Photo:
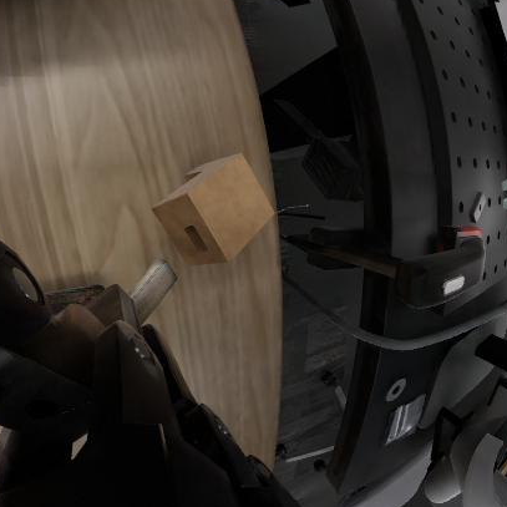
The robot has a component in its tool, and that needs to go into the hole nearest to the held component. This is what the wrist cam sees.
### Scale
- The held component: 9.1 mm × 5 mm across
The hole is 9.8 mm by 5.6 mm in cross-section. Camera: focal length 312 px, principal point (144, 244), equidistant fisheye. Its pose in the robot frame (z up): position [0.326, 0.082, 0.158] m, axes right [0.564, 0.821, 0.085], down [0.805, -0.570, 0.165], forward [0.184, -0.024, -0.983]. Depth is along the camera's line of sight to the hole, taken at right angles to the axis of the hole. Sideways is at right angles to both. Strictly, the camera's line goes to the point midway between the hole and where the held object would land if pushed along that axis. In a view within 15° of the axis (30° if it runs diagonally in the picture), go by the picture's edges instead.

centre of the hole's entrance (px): (196, 239)
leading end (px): (167, 268)
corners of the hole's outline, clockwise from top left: (183, 227), (193, 225), (208, 250), (198, 252)
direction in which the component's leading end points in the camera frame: [0.59, -0.67, 0.45]
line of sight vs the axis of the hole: 57°
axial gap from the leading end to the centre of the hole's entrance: 9.9 mm
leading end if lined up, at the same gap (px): (175, 257)
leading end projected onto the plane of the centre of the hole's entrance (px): (186, 251)
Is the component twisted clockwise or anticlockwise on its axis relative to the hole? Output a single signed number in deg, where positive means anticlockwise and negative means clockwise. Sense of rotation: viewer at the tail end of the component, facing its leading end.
-11
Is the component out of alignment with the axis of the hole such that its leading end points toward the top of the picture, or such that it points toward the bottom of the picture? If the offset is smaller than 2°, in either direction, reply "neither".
up
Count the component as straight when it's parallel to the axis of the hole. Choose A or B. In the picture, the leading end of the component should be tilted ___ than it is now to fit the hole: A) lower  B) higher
A
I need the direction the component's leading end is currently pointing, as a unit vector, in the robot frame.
[-0.13, 0.86, -0.50]
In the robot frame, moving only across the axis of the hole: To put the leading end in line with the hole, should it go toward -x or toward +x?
-x
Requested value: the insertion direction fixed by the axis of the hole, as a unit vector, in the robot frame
[0.03, 0.89, -0.45]
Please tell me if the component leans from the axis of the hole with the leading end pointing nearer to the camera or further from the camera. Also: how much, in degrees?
0°
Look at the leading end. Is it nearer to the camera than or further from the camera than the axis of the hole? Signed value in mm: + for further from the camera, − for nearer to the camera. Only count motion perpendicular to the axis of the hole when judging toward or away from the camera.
9.5
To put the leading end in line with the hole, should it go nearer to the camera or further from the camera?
nearer
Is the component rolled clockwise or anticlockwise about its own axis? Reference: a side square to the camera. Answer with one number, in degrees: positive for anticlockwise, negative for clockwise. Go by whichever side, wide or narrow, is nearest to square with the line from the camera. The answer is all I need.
-34
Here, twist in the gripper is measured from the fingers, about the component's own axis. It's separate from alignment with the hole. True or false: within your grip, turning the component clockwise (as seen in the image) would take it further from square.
True
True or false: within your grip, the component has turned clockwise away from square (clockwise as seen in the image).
True
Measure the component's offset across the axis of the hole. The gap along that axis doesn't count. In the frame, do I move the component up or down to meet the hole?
up
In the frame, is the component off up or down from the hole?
down
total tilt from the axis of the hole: 9°
